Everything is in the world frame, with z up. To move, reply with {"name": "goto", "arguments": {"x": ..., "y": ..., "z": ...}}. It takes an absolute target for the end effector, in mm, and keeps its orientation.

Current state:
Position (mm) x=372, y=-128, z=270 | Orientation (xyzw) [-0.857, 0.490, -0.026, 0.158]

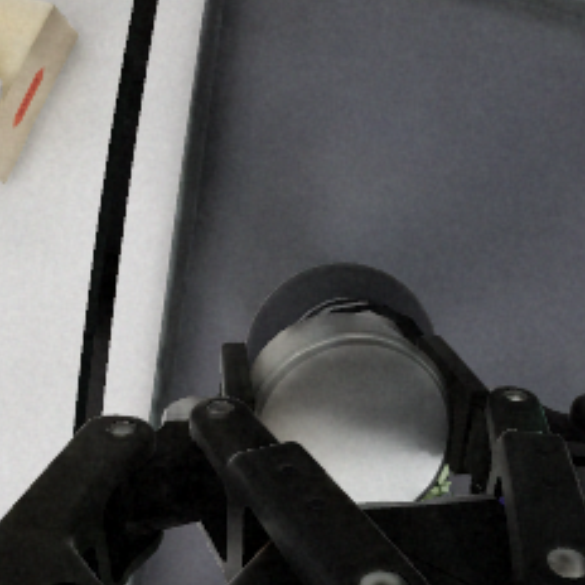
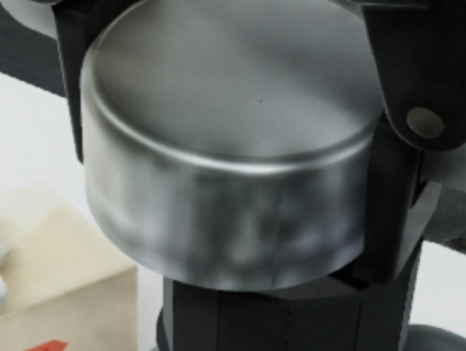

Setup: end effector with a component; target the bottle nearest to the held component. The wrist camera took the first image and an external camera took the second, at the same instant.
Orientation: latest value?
[-0.857, 0.490, -0.026, 0.158]
